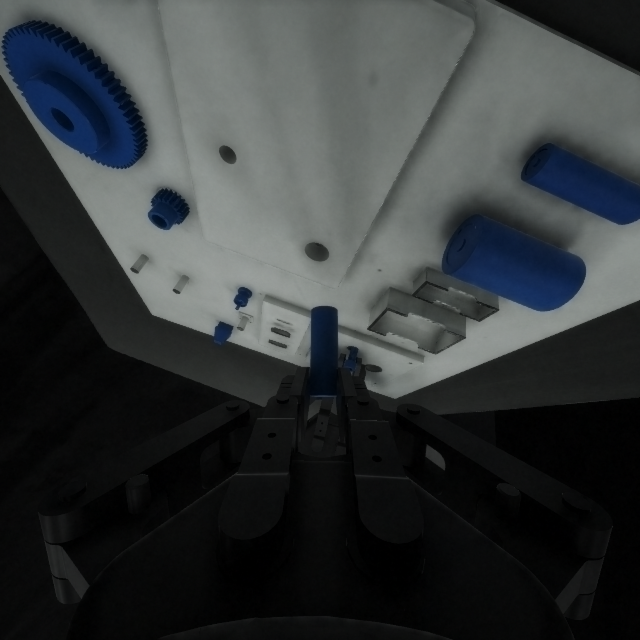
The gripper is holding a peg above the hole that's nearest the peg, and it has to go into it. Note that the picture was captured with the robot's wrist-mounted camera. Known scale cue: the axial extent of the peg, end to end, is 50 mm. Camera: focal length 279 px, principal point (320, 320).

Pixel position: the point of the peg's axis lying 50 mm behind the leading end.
(323, 395)
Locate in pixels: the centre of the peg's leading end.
(324, 309)
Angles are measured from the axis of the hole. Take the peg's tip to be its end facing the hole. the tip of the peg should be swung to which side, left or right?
right
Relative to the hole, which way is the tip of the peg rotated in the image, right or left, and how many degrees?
Left, 16 degrees
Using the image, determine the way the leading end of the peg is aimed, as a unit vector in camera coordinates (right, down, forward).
[0.01, -0.96, 0.28]
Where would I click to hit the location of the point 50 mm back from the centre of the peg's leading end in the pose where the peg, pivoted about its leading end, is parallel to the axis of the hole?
(300, 389)
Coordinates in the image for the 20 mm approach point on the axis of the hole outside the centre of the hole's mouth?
(308, 275)
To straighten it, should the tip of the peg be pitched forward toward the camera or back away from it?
The tip should be pitched back away from the camera.
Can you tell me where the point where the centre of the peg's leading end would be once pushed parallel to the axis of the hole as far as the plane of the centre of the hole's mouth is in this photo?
(339, 262)
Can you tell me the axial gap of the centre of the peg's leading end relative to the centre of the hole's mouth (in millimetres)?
39.1 mm
